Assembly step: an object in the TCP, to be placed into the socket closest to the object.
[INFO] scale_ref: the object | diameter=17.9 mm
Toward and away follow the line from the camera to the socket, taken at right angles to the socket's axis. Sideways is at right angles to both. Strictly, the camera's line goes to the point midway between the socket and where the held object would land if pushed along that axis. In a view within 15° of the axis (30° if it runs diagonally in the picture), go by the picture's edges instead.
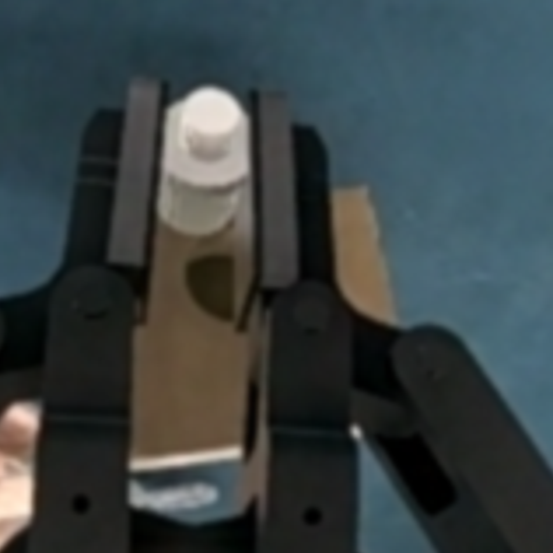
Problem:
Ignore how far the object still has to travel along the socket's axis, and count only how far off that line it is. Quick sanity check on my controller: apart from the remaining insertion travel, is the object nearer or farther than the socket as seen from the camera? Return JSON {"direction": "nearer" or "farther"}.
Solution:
{"direction": "farther"}
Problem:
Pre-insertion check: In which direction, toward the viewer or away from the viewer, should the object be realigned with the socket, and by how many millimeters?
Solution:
Toward the viewer, 2.8 mm
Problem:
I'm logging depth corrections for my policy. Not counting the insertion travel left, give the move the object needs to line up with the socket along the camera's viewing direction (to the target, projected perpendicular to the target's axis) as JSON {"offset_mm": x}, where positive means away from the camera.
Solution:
{"offset_mm": -2.8}
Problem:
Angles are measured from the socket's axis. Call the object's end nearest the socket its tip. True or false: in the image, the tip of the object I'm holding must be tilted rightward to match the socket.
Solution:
False
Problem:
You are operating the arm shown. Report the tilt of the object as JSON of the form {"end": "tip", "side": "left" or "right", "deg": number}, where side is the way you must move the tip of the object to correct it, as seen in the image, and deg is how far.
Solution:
{"end": "tip", "side": "left", "deg": 8}
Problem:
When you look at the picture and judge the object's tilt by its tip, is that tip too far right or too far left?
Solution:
The tip is too far right.
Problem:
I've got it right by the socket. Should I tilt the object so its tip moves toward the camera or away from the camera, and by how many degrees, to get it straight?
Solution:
Tip away from the camera, 7°
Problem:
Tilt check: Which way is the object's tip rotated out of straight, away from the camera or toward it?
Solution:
The tip is rotated 7° toward the camera.
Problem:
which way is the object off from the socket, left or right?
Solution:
left
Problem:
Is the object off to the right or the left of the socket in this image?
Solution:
The left
